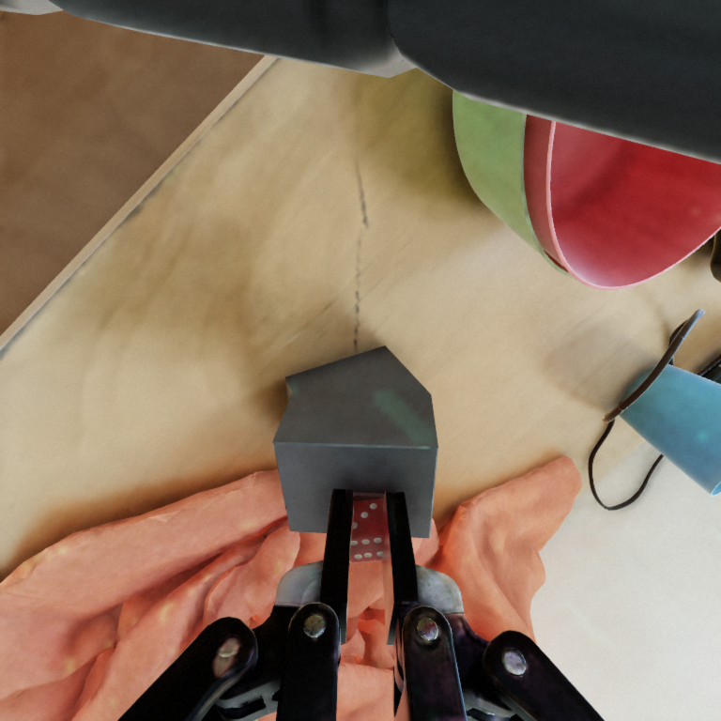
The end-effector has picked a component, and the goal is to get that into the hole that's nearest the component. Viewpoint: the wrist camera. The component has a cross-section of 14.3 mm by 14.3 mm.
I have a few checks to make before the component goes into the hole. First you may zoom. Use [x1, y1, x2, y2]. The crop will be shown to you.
[320, 490, 420, 590]
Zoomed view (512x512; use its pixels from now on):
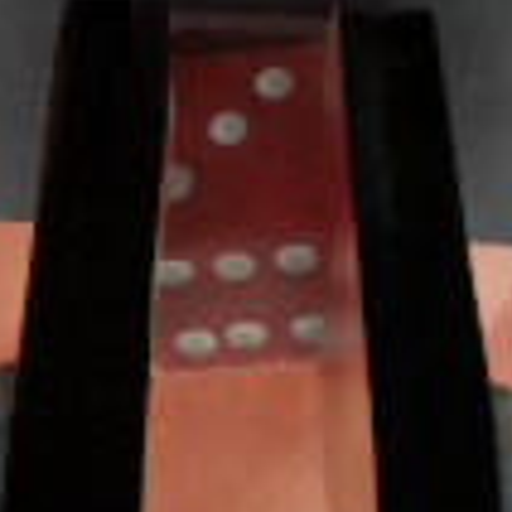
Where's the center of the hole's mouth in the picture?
[203, 101]
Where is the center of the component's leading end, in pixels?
[239, 119]
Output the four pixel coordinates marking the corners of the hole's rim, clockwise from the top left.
[92, 25], [308, 33], [309, 174], [105, 165]
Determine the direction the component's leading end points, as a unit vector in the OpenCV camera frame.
[0.00, -0.49, 0.87]
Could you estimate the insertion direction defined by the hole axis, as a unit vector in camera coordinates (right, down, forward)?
[0.08, -0.50, 0.86]
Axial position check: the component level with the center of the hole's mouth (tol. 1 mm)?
Yes
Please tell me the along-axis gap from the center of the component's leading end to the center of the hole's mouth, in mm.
0.9
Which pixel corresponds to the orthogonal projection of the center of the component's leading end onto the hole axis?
[202, 112]
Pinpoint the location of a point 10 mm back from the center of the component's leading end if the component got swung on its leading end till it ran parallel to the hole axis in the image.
[229, 246]
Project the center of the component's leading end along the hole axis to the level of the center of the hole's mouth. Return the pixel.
[240, 108]
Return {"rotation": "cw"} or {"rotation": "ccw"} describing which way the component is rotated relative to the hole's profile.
{"rotation": "ccw"}
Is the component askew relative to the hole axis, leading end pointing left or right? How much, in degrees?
5 degrees left
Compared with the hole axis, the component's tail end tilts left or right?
Right
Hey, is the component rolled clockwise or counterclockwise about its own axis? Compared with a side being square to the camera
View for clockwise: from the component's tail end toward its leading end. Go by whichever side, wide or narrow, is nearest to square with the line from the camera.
Counterclockwise
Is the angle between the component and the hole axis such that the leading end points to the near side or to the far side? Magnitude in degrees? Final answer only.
1 degree to the far side
